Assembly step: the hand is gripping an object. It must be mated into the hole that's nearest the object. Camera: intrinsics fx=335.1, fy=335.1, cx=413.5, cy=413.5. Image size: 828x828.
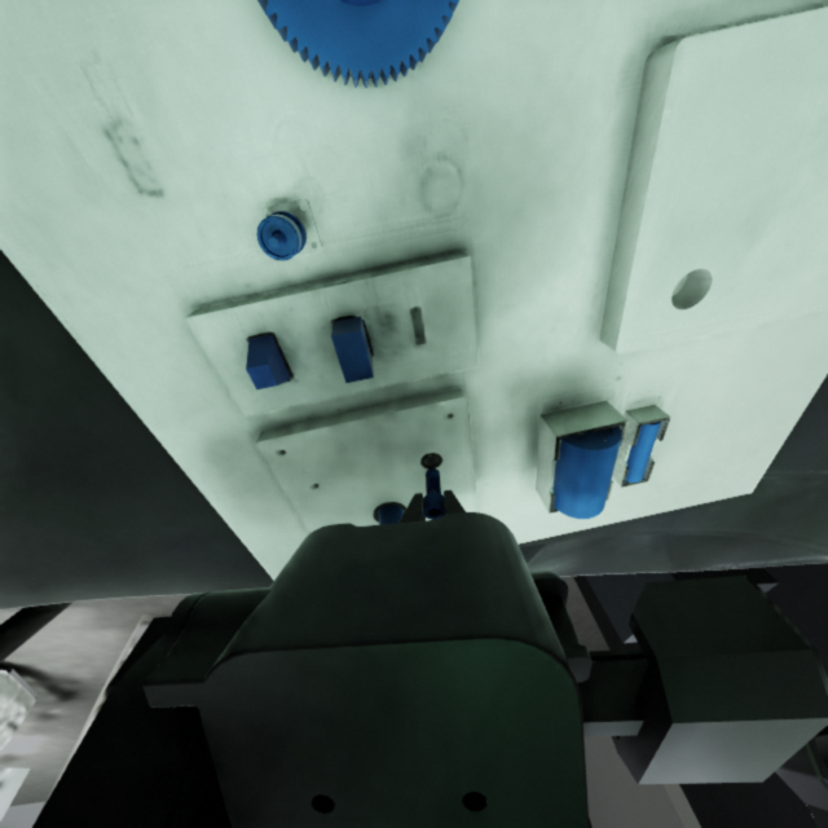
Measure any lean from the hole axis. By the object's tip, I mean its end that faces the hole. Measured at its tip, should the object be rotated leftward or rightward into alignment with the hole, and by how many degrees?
Leftward, 7.4°

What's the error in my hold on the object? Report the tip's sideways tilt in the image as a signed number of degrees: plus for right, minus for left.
7.4°

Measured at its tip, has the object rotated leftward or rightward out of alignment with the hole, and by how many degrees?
Rightward, 7.4°

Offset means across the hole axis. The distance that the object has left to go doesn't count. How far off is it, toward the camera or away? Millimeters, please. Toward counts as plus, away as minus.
-4.7 mm
